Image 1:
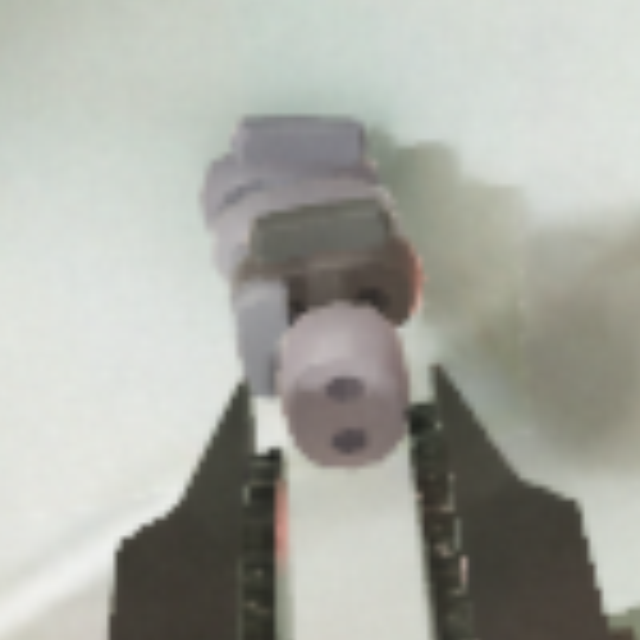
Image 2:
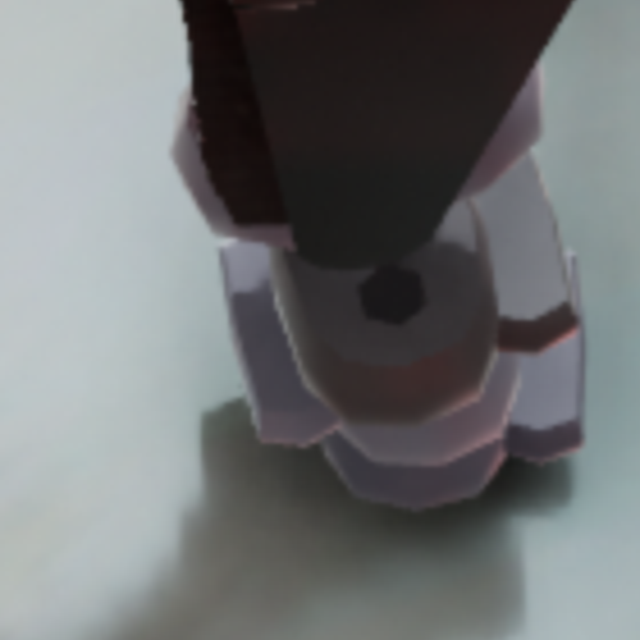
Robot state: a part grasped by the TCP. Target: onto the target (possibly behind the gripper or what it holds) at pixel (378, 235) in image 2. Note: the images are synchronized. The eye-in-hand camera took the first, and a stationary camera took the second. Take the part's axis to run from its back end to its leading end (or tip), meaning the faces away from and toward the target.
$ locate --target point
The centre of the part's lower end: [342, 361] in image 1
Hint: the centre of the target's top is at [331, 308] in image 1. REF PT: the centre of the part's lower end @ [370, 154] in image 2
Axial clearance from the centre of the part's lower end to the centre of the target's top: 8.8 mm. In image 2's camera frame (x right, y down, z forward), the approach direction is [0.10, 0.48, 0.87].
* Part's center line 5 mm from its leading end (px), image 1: [345, 398]
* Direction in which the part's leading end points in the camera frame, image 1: [-0.08, -0.66, 0.74]
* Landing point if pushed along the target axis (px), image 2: [377, 233]
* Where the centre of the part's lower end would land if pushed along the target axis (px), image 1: [330, 309]
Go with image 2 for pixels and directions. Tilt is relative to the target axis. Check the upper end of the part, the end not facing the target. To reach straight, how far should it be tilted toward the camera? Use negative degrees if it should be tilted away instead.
5°
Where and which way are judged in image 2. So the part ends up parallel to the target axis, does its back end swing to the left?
No
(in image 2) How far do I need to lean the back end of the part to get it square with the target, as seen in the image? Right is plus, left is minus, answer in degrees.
9°
